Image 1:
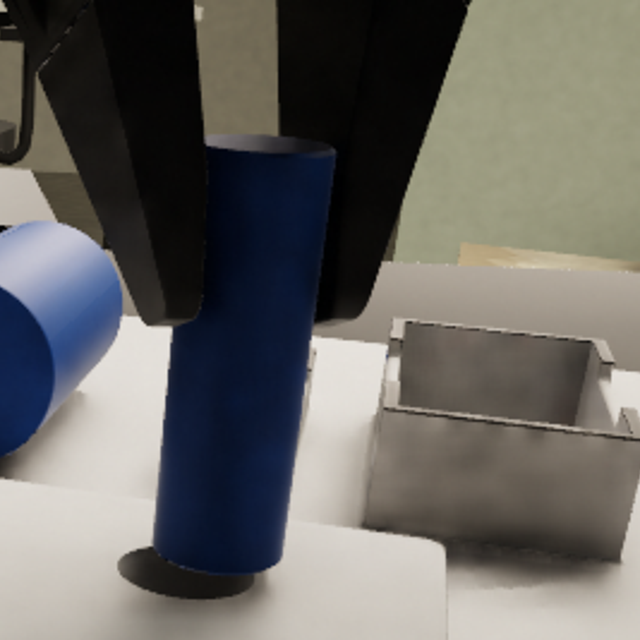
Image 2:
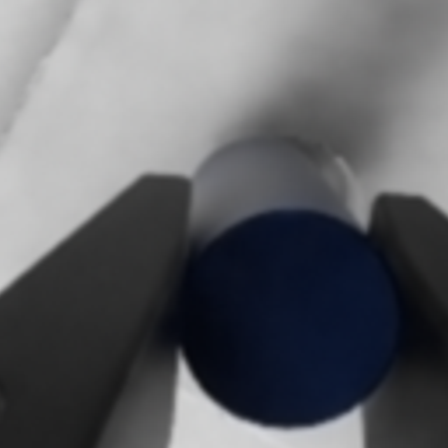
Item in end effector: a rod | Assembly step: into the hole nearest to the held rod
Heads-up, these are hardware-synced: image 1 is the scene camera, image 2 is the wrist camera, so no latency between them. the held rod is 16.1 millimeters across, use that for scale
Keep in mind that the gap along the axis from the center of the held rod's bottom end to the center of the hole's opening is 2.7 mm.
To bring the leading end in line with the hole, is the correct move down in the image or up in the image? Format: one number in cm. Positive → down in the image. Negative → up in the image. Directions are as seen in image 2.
0.1

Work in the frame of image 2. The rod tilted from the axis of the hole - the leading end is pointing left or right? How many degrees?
left, 1°

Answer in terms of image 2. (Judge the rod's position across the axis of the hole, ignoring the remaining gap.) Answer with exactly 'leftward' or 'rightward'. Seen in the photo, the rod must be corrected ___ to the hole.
rightward

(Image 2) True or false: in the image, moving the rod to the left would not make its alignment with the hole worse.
False
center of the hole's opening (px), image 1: [185, 570]
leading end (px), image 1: [216, 551]
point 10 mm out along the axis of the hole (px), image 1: [193, 495]
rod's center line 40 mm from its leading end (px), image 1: [253, 226]
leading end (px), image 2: [256, 210]
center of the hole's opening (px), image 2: [287, 213]
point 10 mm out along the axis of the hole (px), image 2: [293, 229]
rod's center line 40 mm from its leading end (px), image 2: [282, 293]
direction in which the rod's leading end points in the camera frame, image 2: [-0.06, -0.22, 0.97]
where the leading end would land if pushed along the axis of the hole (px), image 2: [256, 206]
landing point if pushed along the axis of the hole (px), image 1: [213, 571]
